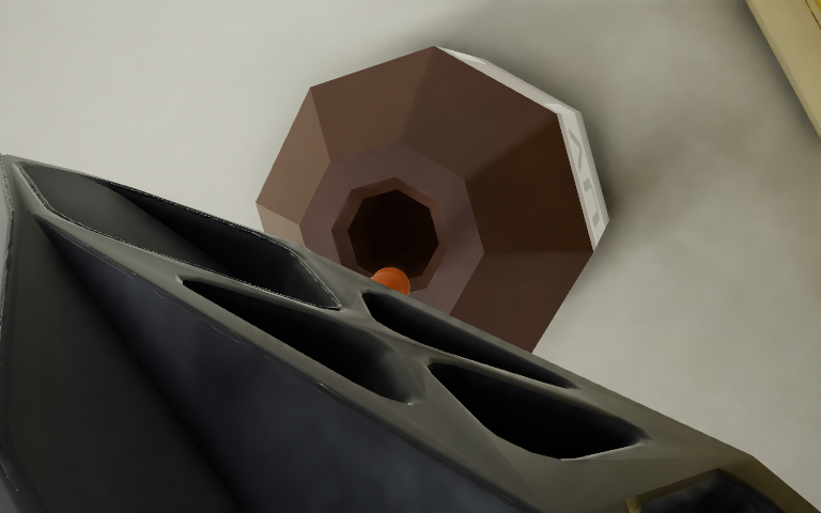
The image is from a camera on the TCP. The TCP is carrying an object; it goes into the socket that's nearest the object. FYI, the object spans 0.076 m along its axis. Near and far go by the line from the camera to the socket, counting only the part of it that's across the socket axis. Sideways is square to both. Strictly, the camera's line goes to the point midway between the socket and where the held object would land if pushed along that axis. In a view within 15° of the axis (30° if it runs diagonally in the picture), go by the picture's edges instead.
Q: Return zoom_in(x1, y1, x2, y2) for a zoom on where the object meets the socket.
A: zoom_in(270, 150, 540, 420)
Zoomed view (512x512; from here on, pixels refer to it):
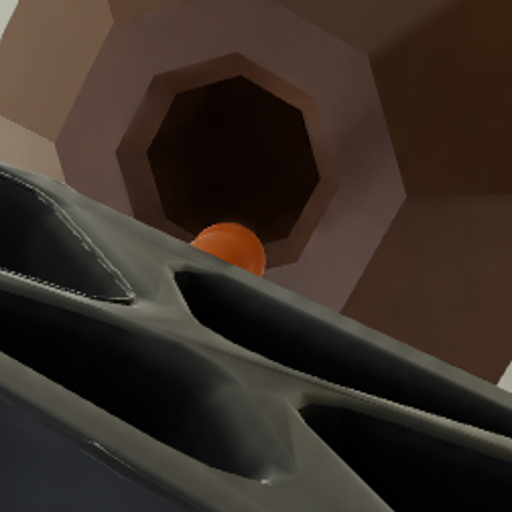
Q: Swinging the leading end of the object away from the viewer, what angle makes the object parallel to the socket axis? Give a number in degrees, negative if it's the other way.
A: 0
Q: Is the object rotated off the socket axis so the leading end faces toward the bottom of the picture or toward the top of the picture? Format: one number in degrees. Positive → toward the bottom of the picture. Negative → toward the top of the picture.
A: 0
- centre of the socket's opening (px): (225, 168)
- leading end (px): (238, 253)
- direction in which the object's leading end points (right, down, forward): [0.28, -0.16, 0.95]
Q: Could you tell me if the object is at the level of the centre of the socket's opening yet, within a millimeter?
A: no
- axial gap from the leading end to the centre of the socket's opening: 0.50 cm
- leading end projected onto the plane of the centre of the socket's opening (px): (261, 238)
